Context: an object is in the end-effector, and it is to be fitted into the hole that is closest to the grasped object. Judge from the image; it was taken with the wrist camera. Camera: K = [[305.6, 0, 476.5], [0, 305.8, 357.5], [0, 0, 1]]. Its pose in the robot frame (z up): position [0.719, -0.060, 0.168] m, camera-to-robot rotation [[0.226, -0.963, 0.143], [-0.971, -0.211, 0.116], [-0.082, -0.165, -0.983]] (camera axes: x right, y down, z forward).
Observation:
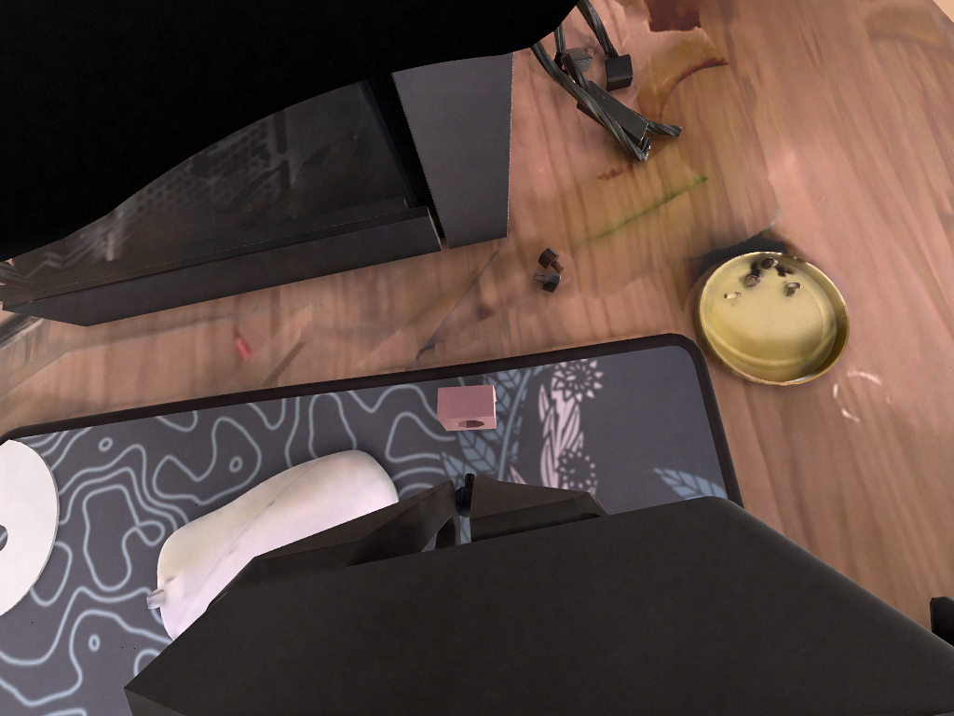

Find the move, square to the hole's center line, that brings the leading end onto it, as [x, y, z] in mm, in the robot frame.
[2.5, -0.6, 7.4]
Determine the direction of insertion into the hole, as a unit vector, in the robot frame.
[0.92, 0.27, -0.29]
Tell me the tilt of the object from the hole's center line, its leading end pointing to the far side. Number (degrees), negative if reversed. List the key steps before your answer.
If it were straight, the object would be seen about 84° from end-on
It's seen about 60° from end-on
Its tail end leans 84 - 60 = 24° to the near side, so its leading end points to the far side
Answer: 24
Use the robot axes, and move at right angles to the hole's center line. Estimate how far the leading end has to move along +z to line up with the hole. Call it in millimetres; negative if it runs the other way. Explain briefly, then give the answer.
Move right ≈ 0.4 mm, along [0.25, -0.96, -0.11]
Move to the far side ≈ -7.8 mm, along [-0.31, 0.02, -0.95]
z: 0.4 × -0.11 + -7.8 × -0.95 = 7.4 mm
Answer: 7.4
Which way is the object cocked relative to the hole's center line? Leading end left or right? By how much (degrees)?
Right, 4 deg
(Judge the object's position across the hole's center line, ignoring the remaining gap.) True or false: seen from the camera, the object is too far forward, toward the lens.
False
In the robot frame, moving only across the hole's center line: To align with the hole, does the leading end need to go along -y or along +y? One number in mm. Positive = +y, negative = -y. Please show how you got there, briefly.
Move right ≈ 0.4 mm, along [0.25, -0.96, -0.11]
Move to the far side ≈ -7.8 mm, along [-0.31, 0.02, -0.95]
y: 0.4 × -0.96 + -7.8 × 0.02 = -0.5 mm
Answer: -0.5
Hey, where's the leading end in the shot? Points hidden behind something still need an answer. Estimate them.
[470, 475]
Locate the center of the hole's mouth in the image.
[470, 424]
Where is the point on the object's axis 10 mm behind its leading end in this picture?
[468, 500]
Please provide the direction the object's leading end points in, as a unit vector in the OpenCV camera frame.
[0.03, -0.63, 0.78]
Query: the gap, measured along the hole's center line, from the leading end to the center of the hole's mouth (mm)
18.5 mm
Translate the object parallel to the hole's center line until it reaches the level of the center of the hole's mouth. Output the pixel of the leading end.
[469, 429]
